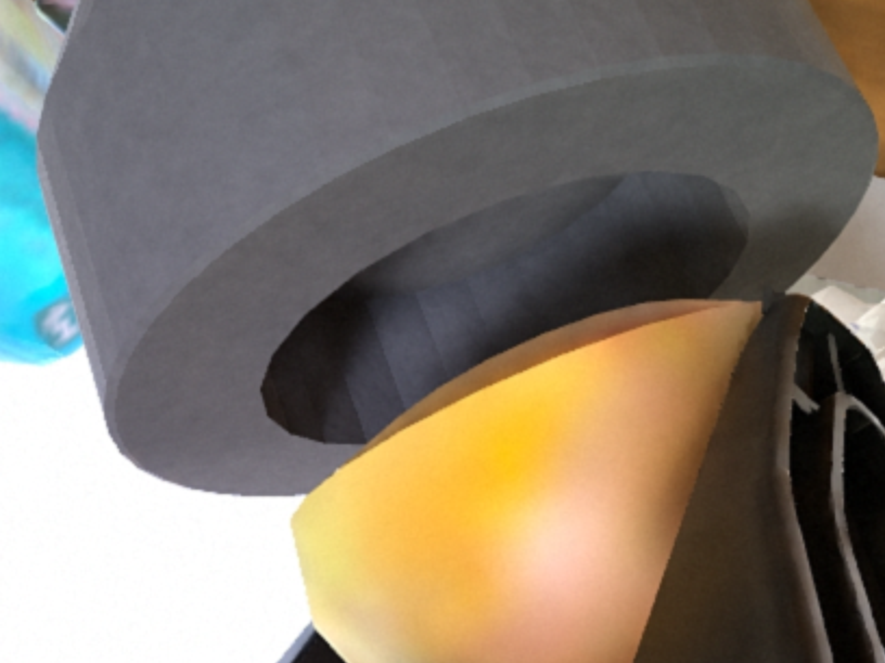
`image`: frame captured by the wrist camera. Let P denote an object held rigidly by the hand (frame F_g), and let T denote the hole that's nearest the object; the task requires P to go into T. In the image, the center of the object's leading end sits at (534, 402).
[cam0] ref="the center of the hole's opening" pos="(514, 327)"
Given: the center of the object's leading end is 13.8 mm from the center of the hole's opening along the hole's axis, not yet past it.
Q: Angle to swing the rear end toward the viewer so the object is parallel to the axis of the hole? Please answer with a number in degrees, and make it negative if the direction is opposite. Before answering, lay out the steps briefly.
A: Leading end at (534, 402)
20 mm back along its center line: (606, 556)
If it were straight, that would be at (599, 558)
The difference has a component of 2.0 px away from the viewer
At about 1.58 px/mm, that's 2.0 / 1.58 = 1.3 mm
Its rear end leans asin(1.3 / 20) = 4° that way, so its leading end points toward the viewer
=> 4

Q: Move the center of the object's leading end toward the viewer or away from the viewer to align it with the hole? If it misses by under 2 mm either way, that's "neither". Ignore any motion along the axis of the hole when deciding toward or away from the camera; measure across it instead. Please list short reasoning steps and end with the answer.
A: Leading end at (534, 402), hole at (514, 327)
Gap along the axis ≈ 13.8 mm
Pushed straight in, it lands at (493, 302)
Its miss has a component of 30.7 px toward the viewer
Scale that way ≈ 3.11 px/mm
Offset = 30.7 / 3.11 = 9.9 mm
=> away

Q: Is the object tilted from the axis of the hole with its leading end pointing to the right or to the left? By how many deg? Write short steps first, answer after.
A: Leading end at (534, 402)
20 mm back along its center line: (606, 556)
If it were straight, that would be at (599, 558)
The difference has a component of 6.6 px to the right
At about 8.87 px/mm, that's 6.6 / 8.87 = 0.7 mm
Its rear end leans asin(0.7 / 20) = 2° that way, so its leading end points to the left
=> left, 2°

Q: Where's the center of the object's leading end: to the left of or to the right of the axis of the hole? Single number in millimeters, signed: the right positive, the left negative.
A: -1.2

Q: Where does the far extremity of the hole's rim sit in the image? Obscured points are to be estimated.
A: (544, 401)

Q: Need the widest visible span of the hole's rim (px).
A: 523 px

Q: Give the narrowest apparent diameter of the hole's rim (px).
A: 202 px

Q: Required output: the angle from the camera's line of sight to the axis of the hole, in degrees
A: 68°

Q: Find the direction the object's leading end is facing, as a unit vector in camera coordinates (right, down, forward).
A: [-0.41, -0.87, 0.26]
